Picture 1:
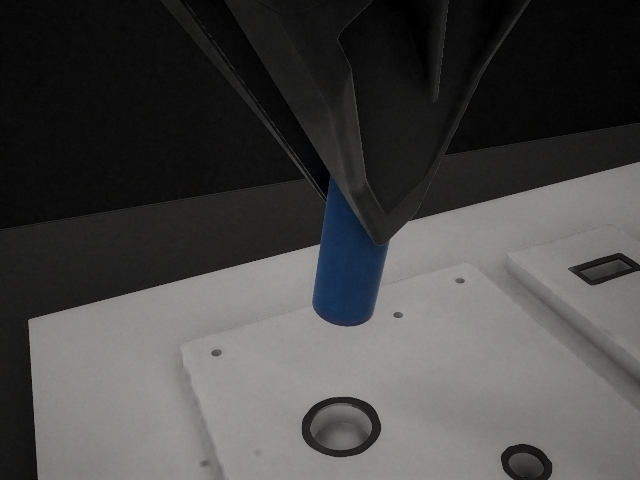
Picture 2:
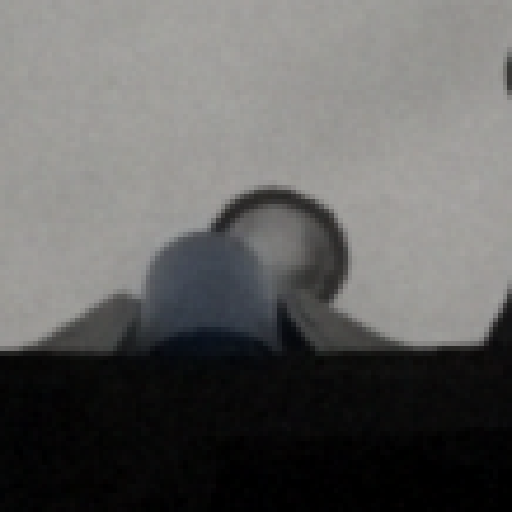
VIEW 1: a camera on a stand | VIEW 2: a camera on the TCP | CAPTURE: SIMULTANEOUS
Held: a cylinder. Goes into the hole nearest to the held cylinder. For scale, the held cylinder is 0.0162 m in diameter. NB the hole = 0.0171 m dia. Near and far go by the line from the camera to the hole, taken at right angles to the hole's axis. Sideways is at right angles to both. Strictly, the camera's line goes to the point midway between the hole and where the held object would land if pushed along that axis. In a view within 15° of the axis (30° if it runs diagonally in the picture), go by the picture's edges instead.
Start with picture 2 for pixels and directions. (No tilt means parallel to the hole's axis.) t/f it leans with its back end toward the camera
true

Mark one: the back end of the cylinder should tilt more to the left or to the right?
left

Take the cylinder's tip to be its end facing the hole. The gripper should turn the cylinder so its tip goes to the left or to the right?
So the tip goes to the right.

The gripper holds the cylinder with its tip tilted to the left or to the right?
The tip is tilted to the left.

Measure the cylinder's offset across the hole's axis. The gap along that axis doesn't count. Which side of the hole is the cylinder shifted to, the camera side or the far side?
The camera side, 3.2 mm.

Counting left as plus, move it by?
-6.6 mm

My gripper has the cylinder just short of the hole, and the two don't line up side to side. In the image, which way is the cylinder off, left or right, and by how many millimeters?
Left, 6.6 mm
